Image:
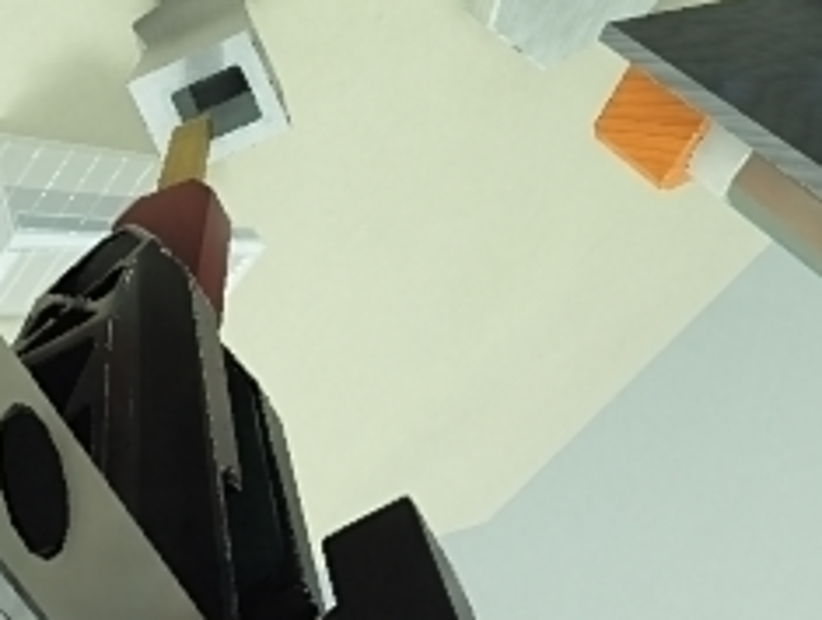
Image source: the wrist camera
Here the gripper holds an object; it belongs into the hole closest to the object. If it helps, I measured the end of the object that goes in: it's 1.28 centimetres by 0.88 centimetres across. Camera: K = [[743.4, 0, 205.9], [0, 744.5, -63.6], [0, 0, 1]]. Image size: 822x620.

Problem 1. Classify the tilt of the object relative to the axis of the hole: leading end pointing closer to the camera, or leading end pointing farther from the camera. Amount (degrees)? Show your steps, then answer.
Leading end at [194, 122]
30 mm back along its center line: [174, 210]
If it were straight, that would be at [185, 172]
The difference has a component of 41.9 px farther from the camera
At about 5.42 px/mm, that's 41.9 / 5.42 = 7.7 mm
Its rear end leans asin(7.7 / 30) = 15° that way, so its leading end points closer to the camera
Answer: closer, 15°
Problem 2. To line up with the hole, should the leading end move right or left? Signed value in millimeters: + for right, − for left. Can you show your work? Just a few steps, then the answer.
Leading end at [194, 122], hole at [216, 105]
Gap along the axis ≈ 9.3 mm
Pushed straight in, it lands at [196, 110]
Its miss has a component of 19.4 px left
Scale that way ≈ 4.3 px/mm
Offset = 19.4 / 4.3 = 4.5 mm
Answer: 4.5
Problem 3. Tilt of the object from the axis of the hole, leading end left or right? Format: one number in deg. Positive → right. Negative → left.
2
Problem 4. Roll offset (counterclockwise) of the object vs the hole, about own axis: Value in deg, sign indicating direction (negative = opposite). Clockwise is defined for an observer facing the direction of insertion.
1
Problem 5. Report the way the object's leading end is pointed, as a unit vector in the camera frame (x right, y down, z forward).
[0.10, -0.30, 0.95]
